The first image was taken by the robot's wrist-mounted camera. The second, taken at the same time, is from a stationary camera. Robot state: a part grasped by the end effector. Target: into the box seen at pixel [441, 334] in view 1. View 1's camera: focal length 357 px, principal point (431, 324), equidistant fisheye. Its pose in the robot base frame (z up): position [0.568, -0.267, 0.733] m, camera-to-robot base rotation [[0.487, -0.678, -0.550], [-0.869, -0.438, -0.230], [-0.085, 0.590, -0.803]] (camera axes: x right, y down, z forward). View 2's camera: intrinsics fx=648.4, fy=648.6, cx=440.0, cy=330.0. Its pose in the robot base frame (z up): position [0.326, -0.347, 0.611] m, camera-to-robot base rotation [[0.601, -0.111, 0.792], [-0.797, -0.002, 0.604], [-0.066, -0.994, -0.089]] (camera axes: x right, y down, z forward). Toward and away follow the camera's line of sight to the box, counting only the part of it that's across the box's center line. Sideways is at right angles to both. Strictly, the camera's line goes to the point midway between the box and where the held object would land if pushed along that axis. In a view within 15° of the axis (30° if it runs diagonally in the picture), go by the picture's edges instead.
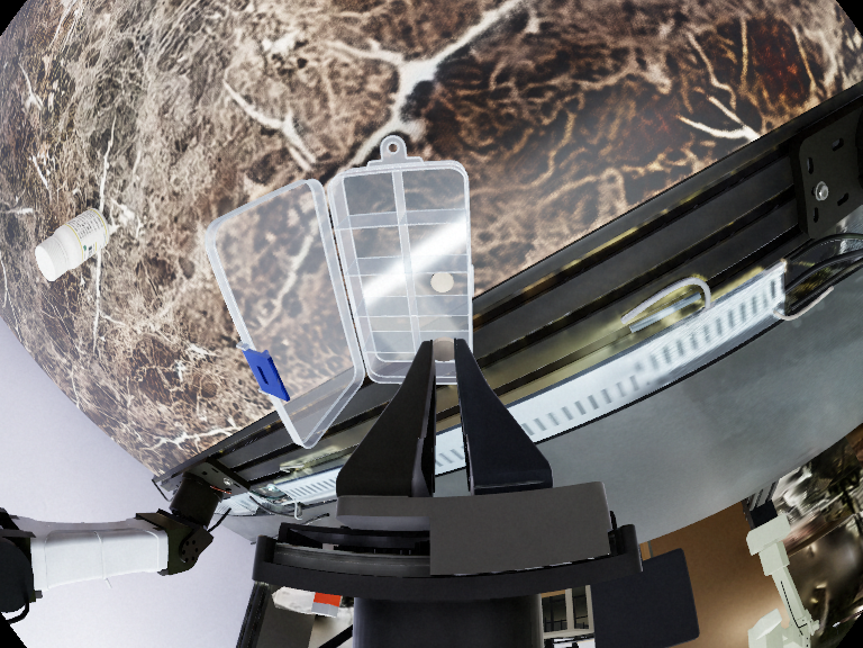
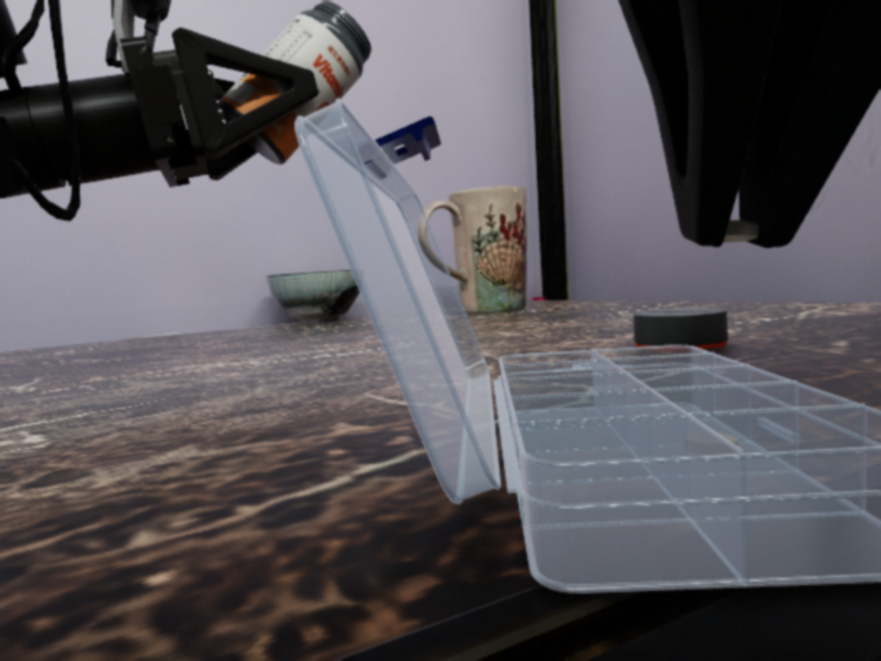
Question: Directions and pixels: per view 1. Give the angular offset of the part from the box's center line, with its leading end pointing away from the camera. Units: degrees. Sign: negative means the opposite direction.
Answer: 0
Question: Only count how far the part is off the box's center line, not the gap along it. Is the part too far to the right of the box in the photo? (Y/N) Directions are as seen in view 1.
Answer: Y
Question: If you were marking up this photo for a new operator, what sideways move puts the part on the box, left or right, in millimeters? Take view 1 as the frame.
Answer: Left, 1.7 mm
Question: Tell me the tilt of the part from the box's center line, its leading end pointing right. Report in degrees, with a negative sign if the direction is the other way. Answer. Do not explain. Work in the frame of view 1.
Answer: -5
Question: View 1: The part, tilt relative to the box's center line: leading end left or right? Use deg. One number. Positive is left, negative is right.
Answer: 5
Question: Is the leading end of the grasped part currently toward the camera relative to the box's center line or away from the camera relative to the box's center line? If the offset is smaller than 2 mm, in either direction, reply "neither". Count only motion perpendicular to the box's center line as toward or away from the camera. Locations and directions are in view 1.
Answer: Toward
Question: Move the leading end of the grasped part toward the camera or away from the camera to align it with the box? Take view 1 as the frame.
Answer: Away
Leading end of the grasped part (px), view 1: (444, 345)
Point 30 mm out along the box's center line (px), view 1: (437, 374)
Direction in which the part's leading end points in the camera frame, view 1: [0.00, -0.59, 0.81]
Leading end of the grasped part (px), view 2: (729, 242)
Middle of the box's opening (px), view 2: (746, 396)
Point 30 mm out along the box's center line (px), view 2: (742, 244)
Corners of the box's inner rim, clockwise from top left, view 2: (653, 389), (794, 382), (860, 405), (688, 414)
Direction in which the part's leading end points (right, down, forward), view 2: [-0.02, 1.00, 0.10]
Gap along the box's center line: 30.9 mm
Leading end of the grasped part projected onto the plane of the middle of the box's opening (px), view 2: (732, 380)
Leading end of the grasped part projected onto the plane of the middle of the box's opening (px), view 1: (447, 306)
